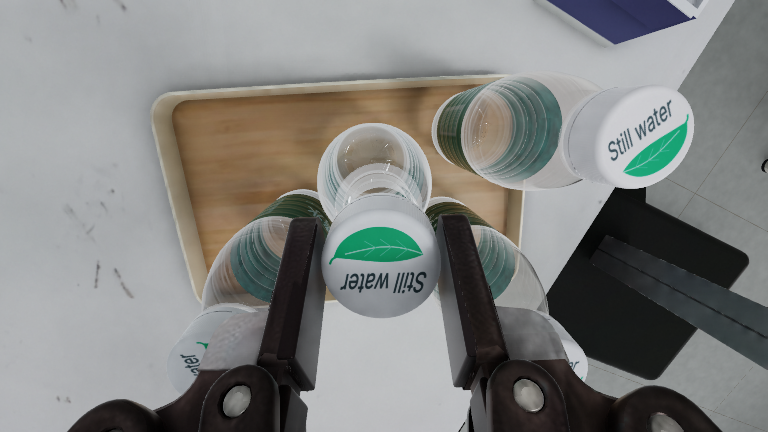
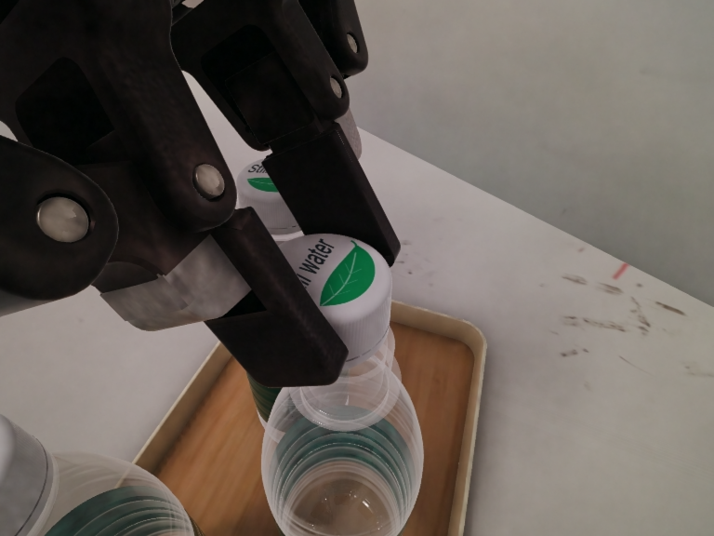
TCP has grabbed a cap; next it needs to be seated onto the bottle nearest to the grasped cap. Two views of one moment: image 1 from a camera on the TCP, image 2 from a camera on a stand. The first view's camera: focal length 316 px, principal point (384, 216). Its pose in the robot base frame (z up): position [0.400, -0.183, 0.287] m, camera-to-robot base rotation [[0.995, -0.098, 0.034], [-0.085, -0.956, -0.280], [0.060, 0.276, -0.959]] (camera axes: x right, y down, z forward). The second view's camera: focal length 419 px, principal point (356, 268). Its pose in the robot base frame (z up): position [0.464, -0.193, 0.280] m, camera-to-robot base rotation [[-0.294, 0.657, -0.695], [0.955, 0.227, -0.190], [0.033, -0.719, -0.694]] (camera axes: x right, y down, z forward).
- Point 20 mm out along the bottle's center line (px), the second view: (347, 286)
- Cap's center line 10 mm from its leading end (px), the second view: (324, 290)
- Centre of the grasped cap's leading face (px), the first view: (381, 244)
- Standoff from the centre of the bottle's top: 5.2 mm
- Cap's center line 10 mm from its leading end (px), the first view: (381, 258)
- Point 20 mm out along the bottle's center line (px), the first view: (385, 243)

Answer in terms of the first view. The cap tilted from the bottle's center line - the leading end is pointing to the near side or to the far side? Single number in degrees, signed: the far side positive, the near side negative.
0
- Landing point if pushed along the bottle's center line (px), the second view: (325, 332)

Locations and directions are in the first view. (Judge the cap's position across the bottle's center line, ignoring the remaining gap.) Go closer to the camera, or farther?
Closer.
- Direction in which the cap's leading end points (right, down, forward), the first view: [0.01, -0.29, 0.96]
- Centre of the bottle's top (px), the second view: (346, 339)
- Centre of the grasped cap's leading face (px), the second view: (324, 319)

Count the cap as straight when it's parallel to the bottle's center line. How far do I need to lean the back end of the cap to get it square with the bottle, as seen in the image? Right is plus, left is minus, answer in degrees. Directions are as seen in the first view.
4°

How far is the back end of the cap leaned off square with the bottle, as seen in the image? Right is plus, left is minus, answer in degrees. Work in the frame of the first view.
-4°
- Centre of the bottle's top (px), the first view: (381, 221)
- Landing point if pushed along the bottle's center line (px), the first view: (380, 238)

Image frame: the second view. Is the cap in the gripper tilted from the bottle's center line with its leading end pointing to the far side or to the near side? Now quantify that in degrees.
4 degrees to the near side

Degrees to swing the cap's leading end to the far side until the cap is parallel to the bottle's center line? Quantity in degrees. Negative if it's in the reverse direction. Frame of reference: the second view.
4
